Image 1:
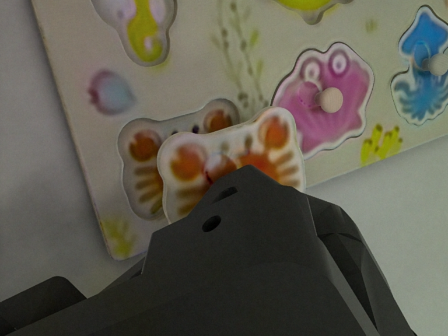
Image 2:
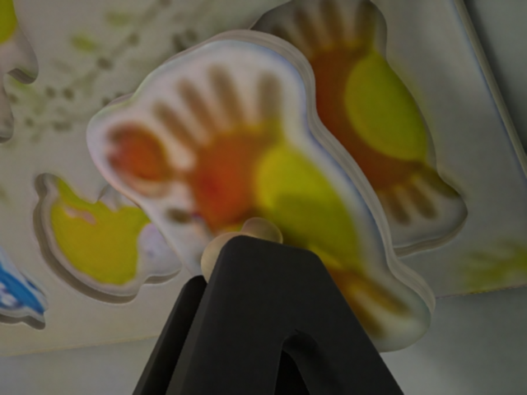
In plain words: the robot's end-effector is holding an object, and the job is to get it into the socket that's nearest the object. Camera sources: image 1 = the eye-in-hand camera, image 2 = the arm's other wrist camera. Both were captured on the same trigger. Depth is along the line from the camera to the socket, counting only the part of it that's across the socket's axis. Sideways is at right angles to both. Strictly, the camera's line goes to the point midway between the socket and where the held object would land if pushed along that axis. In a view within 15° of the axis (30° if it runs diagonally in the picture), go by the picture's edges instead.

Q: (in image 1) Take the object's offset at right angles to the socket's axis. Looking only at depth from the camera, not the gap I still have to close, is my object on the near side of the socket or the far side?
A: It's on the far side.
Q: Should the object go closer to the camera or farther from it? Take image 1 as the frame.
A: Closer
